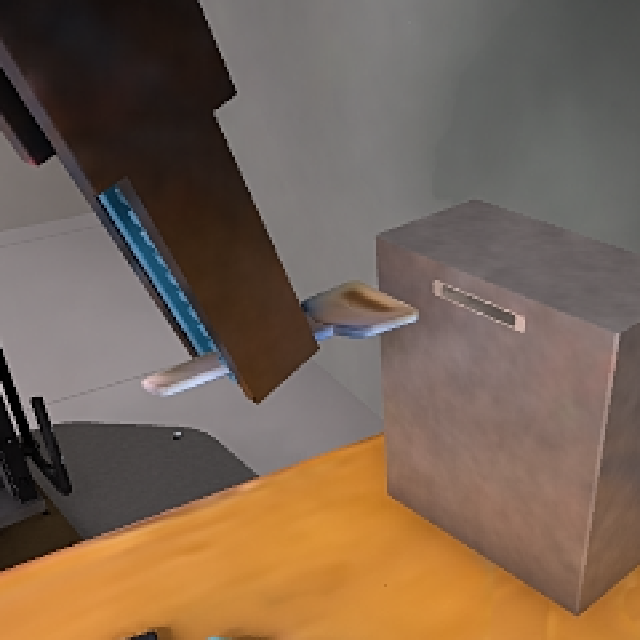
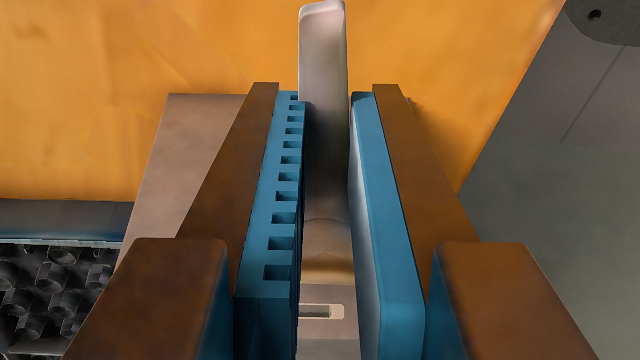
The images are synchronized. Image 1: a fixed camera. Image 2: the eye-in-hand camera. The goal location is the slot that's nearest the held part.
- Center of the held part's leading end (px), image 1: (388, 297)
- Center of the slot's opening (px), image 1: (477, 305)
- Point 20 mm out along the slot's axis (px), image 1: (415, 334)
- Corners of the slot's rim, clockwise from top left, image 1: (441, 283), (516, 315), (515, 327), (441, 295)
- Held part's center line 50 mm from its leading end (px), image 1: (194, 370)
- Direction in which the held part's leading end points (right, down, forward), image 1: [0.69, -0.42, 0.59]
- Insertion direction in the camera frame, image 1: [0.70, -0.45, 0.55]
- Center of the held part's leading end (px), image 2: (325, 281)
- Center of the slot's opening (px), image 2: (277, 310)
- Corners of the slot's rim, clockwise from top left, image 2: (225, 303), (331, 305), (331, 317), (223, 315)
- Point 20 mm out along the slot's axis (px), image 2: (274, 255)
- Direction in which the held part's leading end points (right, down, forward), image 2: [0.00, 0.66, 0.75]
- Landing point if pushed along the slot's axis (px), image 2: (323, 331)
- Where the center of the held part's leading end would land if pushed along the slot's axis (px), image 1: (446, 272)
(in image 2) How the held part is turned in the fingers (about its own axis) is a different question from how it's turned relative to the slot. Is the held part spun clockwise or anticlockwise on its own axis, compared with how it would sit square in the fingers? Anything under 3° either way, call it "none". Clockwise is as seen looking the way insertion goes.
none
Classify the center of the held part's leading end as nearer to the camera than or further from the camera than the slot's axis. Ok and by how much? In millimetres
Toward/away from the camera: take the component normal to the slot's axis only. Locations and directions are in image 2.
Nearer, 5.4 mm
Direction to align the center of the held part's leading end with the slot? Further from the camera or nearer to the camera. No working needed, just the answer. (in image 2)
Further
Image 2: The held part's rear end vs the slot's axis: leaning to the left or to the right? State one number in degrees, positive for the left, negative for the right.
1
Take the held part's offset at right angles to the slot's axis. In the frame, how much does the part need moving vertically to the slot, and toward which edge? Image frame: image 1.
9.6 mm, toward the bottom edge
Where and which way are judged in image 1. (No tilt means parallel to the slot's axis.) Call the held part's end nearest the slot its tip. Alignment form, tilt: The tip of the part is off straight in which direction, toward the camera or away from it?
The tip is off straight by 2° away from the camera.
